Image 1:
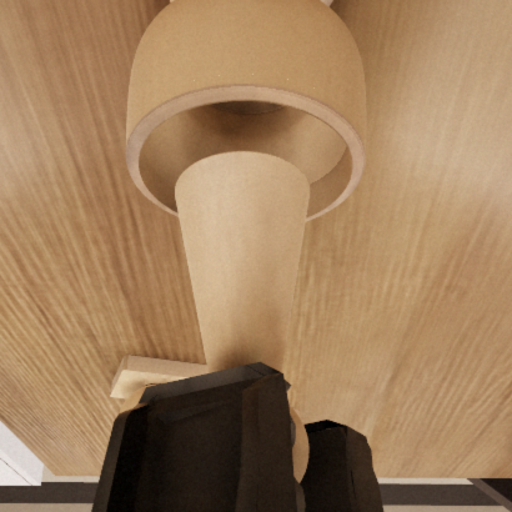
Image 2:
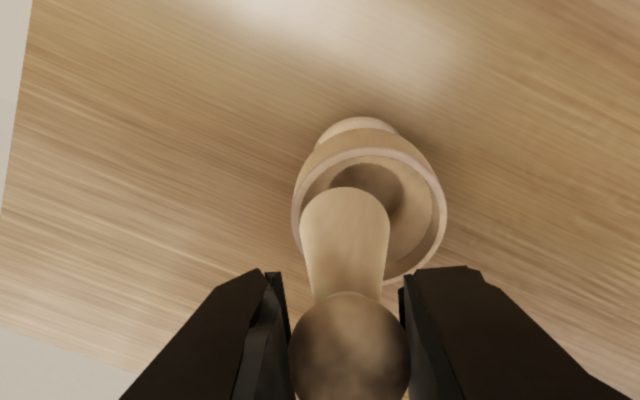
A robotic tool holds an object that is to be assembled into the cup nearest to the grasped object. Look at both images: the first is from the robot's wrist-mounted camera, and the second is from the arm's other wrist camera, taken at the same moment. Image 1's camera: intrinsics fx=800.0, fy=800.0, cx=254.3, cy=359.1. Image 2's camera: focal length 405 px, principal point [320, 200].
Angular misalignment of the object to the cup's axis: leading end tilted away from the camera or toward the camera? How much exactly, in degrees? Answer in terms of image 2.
away, 2°
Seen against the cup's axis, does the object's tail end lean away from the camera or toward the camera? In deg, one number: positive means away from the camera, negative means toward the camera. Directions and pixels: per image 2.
-2
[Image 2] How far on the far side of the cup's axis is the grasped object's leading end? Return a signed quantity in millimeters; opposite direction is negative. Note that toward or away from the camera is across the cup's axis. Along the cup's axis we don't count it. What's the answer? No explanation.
-4
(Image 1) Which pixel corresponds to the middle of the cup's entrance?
[245, 170]
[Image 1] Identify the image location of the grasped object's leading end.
[242, 192]
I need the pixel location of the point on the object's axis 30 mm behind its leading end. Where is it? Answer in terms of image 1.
[244, 339]
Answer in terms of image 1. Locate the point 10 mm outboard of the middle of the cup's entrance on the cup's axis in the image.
[245, 213]
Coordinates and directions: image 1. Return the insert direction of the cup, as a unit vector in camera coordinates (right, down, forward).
[0.01, -0.93, 0.37]
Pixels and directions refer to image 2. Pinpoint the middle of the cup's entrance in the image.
[368, 222]
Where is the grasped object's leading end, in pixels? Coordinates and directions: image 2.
[344, 228]
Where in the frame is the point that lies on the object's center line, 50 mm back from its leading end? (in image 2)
[348, 359]
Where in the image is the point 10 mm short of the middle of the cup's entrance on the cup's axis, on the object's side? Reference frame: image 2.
[371, 238]
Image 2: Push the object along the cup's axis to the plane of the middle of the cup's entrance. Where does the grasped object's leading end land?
[343, 212]
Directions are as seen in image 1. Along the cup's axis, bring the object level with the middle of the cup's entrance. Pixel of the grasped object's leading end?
[243, 144]
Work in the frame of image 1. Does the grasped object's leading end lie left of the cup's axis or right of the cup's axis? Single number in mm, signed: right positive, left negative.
-1
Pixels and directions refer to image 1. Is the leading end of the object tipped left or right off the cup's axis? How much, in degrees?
left, 2°
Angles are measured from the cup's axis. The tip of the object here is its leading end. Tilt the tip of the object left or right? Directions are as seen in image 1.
Right
